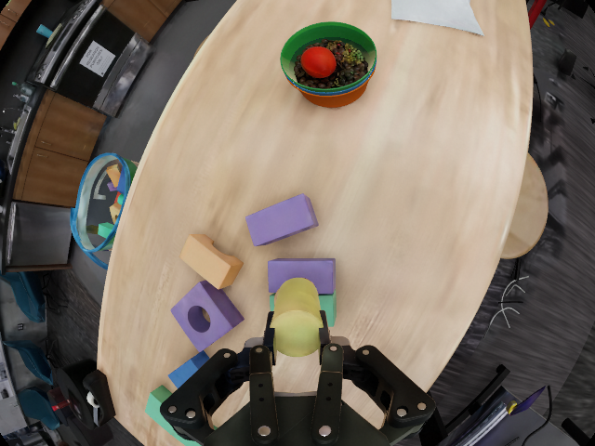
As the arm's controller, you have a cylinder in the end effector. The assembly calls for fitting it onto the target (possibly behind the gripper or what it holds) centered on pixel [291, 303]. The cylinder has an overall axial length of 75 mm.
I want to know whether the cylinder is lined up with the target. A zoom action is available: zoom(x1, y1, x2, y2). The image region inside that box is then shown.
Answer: zoom(240, 240, 370, 370)
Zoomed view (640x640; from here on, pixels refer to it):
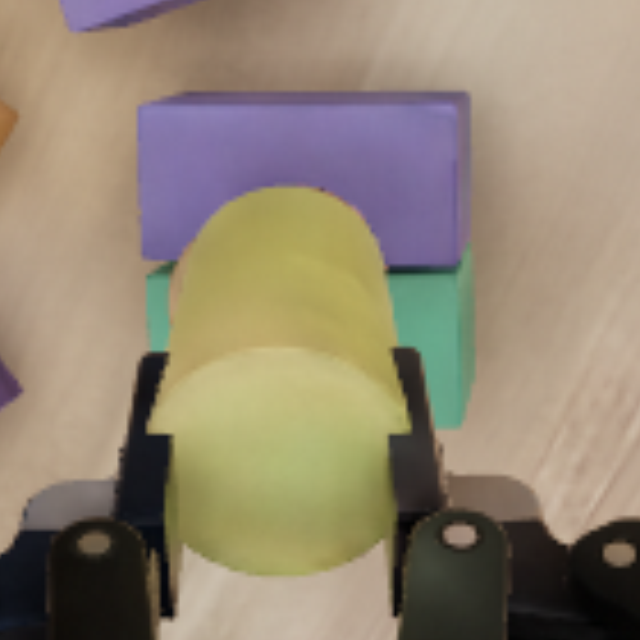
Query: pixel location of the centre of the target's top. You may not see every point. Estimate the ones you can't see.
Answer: (256, 311)
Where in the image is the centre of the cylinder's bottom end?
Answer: (285, 277)
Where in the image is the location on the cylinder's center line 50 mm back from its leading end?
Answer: (281, 393)
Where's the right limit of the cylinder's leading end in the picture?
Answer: (384, 274)
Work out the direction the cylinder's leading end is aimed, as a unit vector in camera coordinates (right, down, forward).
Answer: [0.01, -0.09, 1.00]
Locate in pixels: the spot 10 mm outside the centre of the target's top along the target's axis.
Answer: (243, 324)
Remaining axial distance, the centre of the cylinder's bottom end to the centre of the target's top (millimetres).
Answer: Unclear at this size: about 0 to 11 mm. A closer look would settle it.
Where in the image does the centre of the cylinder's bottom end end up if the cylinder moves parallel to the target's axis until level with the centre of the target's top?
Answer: (293, 269)
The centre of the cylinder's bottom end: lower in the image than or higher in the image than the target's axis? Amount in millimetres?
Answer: Higher, 9 mm
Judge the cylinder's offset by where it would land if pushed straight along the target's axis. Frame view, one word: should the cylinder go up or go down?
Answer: down
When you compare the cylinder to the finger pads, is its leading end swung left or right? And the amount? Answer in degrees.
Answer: 0°
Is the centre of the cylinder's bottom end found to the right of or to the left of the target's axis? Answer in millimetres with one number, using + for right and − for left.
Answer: +8
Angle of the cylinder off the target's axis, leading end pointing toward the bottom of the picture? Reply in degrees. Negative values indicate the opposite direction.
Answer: -8
